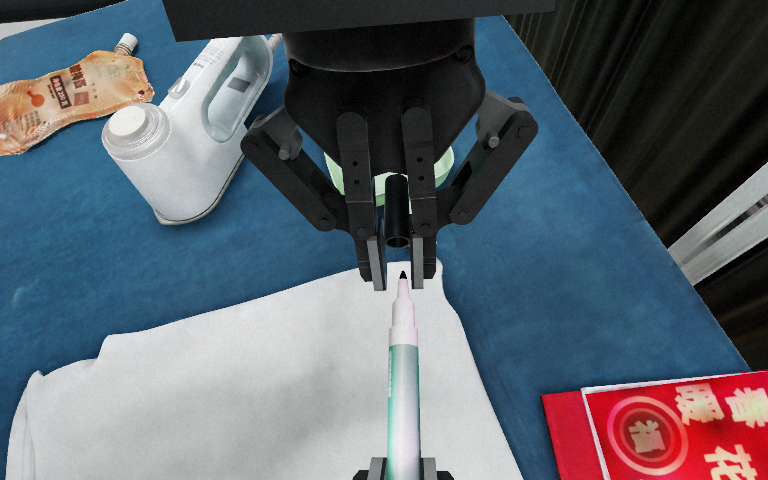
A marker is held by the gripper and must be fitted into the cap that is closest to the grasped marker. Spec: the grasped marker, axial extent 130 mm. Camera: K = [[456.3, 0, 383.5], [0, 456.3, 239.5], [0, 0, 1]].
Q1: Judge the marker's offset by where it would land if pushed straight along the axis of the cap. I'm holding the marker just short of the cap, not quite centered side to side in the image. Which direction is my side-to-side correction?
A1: Leftward.
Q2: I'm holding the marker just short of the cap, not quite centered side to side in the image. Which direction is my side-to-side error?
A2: Rightward.
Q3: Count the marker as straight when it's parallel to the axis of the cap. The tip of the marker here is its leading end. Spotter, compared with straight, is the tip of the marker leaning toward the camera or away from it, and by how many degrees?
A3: Away from the camera, 6°
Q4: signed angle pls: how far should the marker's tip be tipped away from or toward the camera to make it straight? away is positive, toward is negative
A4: -6°
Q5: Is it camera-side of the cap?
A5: Yes.
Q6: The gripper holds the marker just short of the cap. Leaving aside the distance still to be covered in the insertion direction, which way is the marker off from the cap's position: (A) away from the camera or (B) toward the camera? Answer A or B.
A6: B
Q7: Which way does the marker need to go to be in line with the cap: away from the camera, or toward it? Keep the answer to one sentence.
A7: It needs to go away from the camera.
